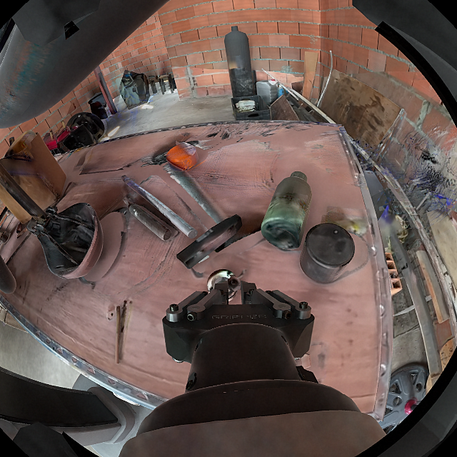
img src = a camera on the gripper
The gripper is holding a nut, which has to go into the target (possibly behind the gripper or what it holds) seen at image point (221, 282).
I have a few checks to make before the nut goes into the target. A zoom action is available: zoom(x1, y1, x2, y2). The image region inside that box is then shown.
zoom(190, 240, 290, 340)
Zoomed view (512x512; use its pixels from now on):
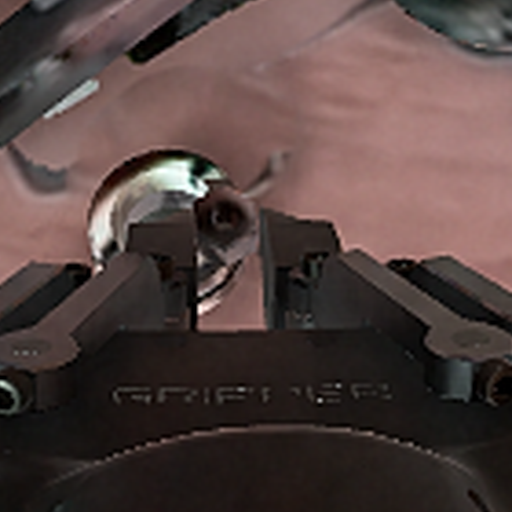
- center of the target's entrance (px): (163, 217)
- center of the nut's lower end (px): (224, 236)
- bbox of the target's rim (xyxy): [112, 169, 216, 266]
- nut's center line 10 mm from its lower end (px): (225, 215)
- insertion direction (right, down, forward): [0.13, 0.59, 0.80]
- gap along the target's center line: 17 mm
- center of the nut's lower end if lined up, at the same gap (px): (152, 189)
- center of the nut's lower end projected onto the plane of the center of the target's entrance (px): (231, 261)

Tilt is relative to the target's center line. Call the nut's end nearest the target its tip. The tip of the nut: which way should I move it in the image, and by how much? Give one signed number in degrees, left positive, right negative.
-8°

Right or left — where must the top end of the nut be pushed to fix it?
It must be pushed to the left.

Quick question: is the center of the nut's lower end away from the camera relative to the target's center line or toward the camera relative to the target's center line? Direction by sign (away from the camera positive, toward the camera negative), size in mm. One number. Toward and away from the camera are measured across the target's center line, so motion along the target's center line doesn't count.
-17
